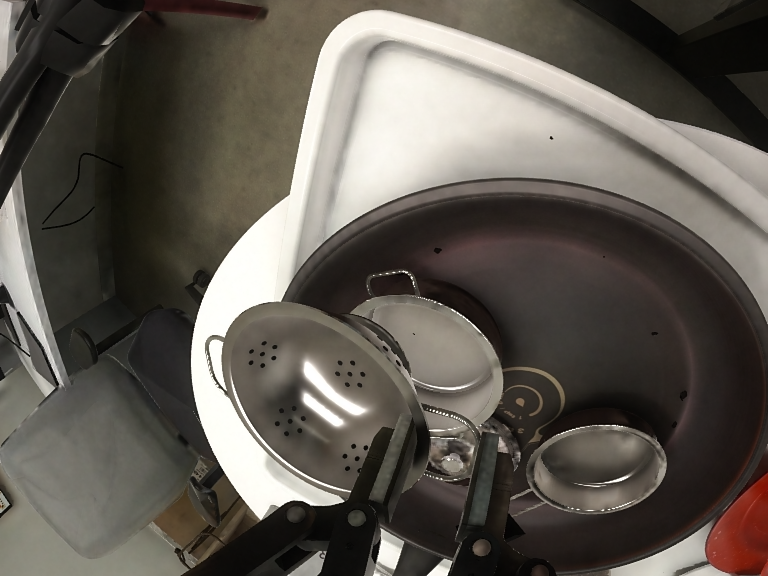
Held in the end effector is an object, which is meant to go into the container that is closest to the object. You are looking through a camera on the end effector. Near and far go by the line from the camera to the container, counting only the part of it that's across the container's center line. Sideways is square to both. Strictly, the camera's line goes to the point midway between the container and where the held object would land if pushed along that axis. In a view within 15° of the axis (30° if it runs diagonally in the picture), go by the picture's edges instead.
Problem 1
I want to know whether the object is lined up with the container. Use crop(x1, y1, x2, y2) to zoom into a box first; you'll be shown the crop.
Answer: crop(180, 180, 530, 530)
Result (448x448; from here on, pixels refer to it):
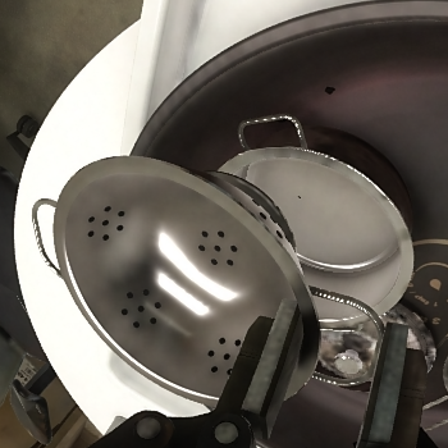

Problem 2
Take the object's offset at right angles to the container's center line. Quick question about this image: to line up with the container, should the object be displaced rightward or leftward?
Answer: It should be displaced rightward.

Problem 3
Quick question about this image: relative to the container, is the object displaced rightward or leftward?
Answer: It's displaced leftward.

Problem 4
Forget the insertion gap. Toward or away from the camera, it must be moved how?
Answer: Away from the camera

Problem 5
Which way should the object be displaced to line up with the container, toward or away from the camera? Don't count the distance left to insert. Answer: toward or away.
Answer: away

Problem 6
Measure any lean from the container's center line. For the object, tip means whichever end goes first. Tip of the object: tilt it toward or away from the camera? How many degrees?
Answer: Toward, 5°

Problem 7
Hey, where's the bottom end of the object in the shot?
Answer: (226, 238)

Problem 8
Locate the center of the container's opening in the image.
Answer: (300, 248)

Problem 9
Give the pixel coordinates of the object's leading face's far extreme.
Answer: (200, 281)

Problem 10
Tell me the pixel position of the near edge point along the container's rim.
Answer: (350, 178)

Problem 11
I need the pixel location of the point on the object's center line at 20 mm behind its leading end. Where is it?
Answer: (200, 267)

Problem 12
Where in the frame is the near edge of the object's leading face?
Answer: (257, 186)

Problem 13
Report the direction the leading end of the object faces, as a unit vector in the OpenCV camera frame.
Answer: [0.40, -0.35, 0.85]

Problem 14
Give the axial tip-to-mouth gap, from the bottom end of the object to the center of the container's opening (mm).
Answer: 32.4

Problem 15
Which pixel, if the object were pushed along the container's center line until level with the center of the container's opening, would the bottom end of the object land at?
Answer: (260, 194)

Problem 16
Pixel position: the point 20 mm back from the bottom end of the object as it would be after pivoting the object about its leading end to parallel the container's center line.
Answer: (200, 271)
